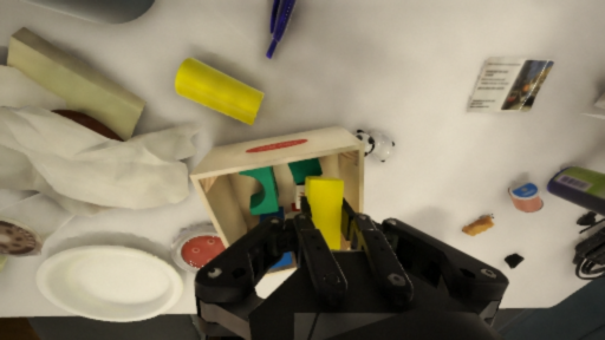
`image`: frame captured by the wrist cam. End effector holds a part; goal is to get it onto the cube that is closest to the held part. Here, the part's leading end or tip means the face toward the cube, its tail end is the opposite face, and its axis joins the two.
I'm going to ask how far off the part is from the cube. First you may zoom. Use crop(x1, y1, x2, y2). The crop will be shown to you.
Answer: crop(250, 160, 370, 280)
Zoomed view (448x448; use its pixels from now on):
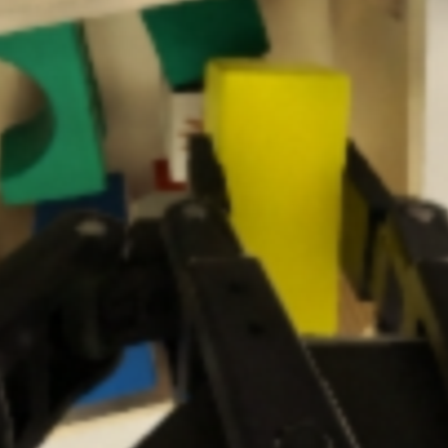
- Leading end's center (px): [257, 172]
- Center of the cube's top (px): [225, 136]
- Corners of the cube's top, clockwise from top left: [170, 92], [283, 85], [274, 175], [170, 184]
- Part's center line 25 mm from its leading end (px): [273, 200]
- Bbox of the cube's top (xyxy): [170, 85, 283, 184]
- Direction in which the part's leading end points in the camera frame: [-0.06, -0.06, 1.00]
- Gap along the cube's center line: 14.3 mm
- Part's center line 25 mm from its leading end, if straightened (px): [282, 240]
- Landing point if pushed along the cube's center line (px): [245, 140]
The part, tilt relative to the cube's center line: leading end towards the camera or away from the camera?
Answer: Away
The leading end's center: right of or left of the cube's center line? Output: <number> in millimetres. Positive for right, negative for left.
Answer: 5.0
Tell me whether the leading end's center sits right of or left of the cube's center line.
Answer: Right
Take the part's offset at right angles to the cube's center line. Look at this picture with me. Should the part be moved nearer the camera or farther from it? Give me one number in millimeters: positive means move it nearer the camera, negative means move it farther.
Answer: +3.7 mm
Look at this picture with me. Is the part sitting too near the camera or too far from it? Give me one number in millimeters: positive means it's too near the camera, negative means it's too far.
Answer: -3.7 mm
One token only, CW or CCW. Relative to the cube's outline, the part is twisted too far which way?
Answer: CW
